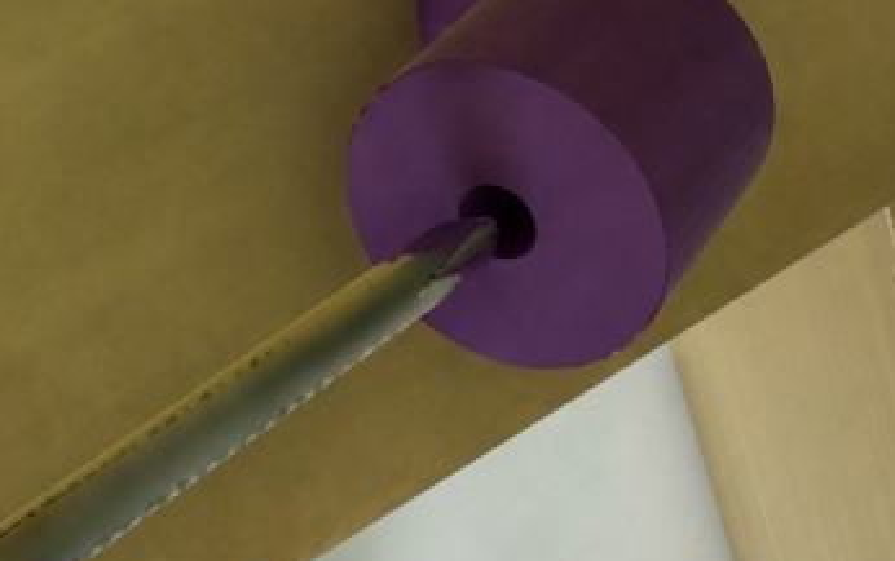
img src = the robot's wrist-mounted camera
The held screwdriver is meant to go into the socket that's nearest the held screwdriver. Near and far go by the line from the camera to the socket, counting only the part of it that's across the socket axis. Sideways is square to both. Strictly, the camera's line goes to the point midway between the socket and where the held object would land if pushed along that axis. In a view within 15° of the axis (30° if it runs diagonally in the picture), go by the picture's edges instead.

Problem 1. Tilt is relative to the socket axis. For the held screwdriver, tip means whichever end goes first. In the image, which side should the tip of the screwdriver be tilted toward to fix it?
Left
